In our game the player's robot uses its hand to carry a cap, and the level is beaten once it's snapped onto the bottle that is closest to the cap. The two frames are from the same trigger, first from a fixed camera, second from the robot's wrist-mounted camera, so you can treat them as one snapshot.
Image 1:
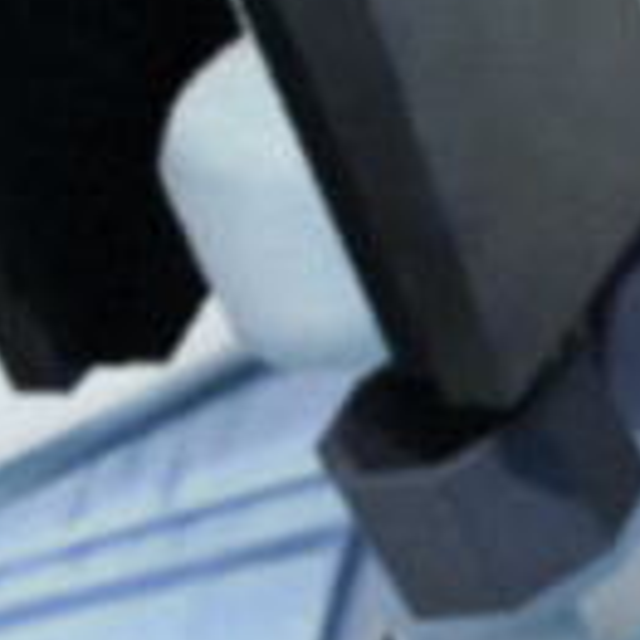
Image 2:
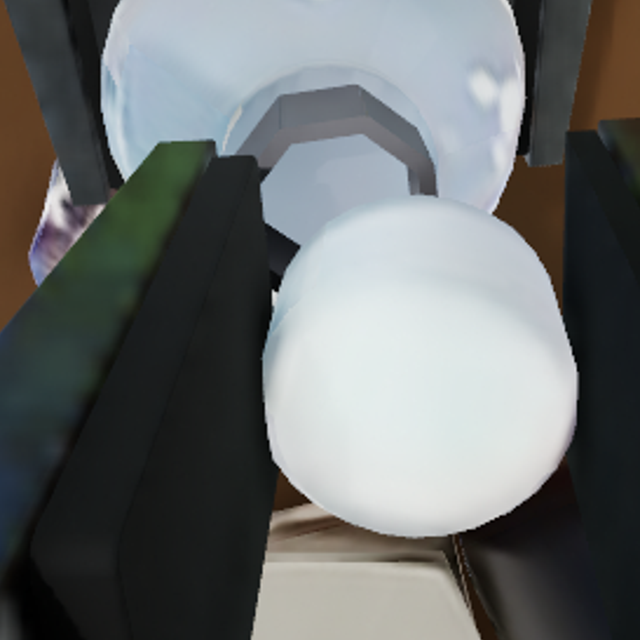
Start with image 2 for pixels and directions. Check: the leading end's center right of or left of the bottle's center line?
right
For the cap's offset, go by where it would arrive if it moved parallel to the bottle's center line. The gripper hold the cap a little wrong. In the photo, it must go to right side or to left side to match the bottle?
Left side
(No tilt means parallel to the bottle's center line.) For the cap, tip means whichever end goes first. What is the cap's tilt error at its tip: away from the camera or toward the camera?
The tip is off by 2.3° away from the camera.
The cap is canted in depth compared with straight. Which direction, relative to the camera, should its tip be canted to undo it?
Toward the camera
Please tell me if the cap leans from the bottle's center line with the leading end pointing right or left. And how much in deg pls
7.1 deg right
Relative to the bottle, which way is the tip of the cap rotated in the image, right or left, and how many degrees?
Right, 7.1 degrees
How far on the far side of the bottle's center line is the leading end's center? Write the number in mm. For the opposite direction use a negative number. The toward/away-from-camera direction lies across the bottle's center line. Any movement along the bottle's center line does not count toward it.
8
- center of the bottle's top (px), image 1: (447,395)
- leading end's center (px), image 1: (399,254)
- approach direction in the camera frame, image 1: [0.46, 0.85, 0.26]
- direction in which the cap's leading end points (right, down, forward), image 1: [0.37, 0.86, 0.36]
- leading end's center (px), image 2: (415,328)
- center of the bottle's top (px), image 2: (338,220)
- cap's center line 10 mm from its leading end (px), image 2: (416,396)
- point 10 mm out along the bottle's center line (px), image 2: (349,274)
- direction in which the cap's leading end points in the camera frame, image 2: [0.03, -0.39, 0.92]
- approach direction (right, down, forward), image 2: [-0.10, -0.40, 0.91]
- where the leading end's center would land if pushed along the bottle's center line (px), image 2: (406,298)
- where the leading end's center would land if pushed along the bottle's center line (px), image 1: (437,324)
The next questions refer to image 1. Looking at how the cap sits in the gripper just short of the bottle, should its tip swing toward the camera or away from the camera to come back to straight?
Its tip should swing 5.9° toward the camera.
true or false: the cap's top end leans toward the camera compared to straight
true
